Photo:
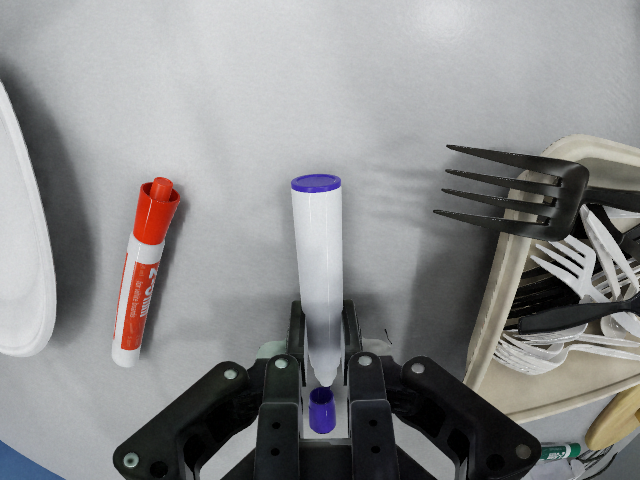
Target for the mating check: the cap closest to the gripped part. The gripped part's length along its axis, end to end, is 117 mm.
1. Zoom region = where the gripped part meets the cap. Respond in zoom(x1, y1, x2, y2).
zoom(280, 340, 390, 450)
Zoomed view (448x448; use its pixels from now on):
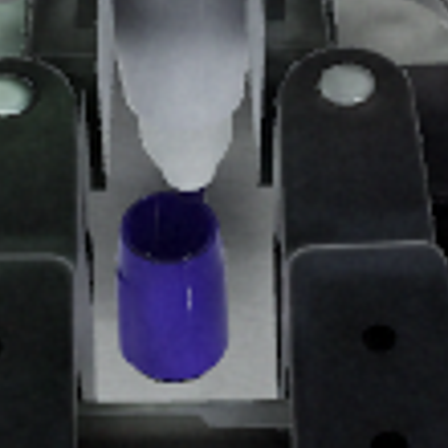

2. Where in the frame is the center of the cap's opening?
(169, 226)

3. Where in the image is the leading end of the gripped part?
(193, 198)

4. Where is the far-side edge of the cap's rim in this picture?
(168, 195)

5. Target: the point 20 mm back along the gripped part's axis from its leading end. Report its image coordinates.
(188, 102)

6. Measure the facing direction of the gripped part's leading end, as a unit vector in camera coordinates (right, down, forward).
[0.05, 0.90, 0.44]

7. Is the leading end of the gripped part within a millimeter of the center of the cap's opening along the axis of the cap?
no

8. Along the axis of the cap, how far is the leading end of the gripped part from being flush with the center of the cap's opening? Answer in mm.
12.8 mm

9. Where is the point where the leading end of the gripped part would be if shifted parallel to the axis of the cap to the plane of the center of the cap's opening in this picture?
(194, 252)

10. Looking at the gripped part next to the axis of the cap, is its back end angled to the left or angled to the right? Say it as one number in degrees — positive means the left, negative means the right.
0.9

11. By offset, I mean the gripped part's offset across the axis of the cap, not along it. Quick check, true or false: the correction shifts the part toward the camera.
False
